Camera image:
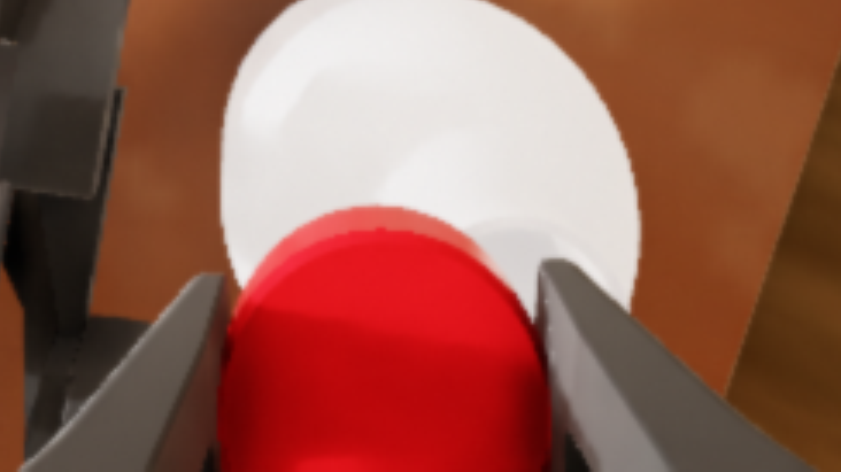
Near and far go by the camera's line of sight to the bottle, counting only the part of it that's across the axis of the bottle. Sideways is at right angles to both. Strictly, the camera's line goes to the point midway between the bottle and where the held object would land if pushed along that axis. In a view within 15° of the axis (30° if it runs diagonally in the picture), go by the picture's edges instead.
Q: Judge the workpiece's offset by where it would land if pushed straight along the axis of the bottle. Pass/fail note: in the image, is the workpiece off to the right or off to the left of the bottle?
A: Off to the left
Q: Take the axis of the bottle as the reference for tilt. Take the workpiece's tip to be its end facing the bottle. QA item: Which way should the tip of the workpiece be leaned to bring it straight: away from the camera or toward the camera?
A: The tip should be leaned 2° toward the camera.
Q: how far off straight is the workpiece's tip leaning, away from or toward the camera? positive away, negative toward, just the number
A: +2°
